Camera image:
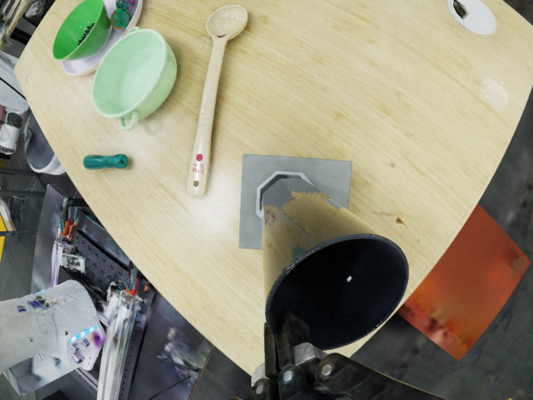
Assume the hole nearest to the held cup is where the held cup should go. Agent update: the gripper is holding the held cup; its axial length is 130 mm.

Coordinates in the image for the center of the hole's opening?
[287, 202]
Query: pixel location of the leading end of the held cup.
[289, 204]
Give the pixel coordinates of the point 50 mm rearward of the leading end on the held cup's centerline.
[303, 230]
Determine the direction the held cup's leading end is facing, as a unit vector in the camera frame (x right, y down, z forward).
[-0.14, -0.36, 0.92]
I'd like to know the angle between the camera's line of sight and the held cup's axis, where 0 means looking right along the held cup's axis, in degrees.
26 deg
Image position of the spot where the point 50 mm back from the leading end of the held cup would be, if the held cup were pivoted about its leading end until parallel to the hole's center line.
[294, 217]
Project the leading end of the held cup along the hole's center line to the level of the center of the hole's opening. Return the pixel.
[288, 202]
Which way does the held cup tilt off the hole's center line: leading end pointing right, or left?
Left
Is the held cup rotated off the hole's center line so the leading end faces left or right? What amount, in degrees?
Left, 8 deg
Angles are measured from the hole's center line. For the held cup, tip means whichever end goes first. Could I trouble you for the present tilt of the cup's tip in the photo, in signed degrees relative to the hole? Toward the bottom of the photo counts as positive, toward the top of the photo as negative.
-12°
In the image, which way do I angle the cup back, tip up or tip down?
Tip down
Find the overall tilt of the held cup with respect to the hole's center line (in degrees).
14 deg
